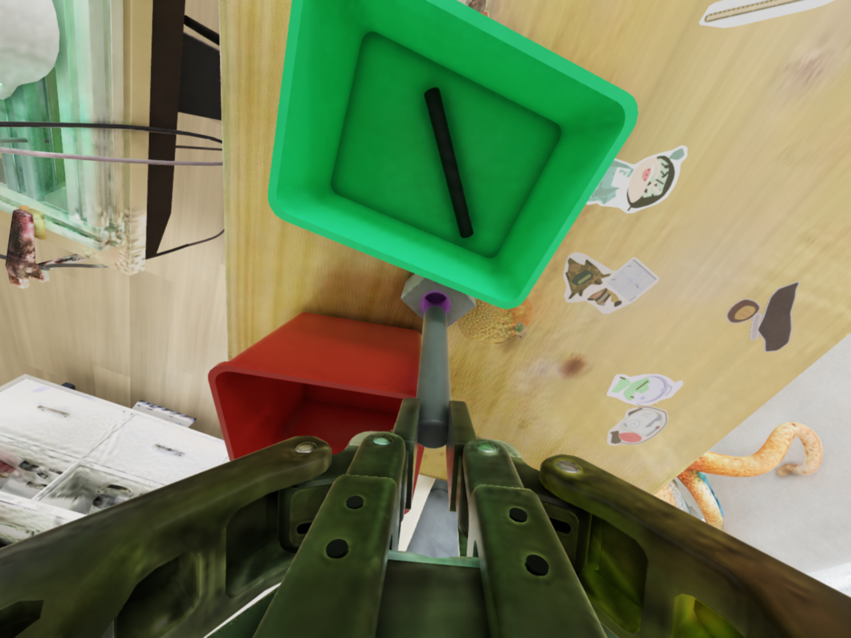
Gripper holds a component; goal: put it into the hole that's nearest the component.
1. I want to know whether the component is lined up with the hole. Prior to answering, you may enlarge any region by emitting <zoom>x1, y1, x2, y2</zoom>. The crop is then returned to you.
<zoom>380, 290, 480, 390</zoom>
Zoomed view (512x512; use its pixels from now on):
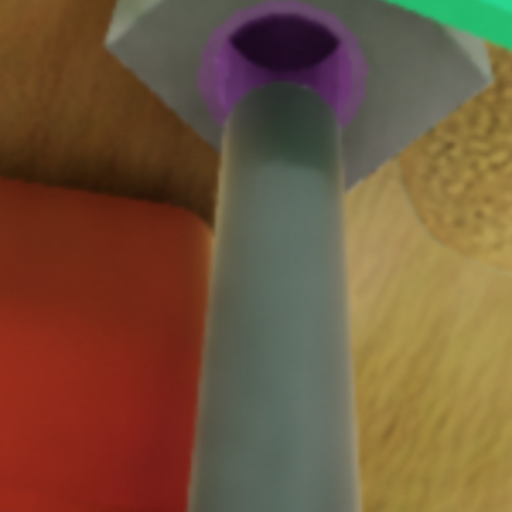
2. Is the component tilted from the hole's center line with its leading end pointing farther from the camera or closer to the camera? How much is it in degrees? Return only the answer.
Farther, 1°
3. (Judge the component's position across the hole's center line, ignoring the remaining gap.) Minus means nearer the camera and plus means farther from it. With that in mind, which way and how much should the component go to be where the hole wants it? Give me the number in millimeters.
-3.8 mm
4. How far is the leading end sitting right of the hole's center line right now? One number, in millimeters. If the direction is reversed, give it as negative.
0.2
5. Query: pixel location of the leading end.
[282, 128]
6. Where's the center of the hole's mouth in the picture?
[282, 77]
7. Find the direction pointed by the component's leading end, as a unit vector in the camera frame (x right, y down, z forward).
[0.04, -0.46, 0.89]
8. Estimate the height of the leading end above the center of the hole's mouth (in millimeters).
8.2 mm
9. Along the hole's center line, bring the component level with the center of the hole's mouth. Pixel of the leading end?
[283, 101]
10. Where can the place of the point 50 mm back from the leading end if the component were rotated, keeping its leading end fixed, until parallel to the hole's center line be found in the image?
[273, 344]
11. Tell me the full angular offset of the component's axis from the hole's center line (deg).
1°
